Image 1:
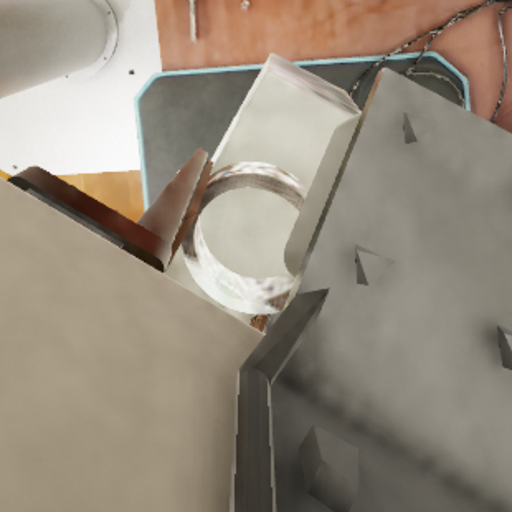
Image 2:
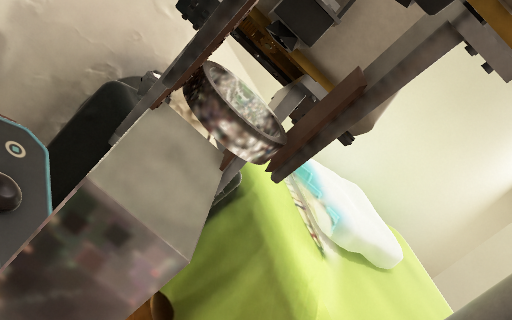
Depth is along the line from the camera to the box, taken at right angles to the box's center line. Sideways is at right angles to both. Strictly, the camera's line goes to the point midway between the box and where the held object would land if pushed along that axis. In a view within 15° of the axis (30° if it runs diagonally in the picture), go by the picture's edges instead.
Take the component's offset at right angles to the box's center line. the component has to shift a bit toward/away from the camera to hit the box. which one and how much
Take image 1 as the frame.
away, 6 mm

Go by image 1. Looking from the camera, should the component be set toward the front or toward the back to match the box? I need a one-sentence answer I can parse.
It should be set toward the back.
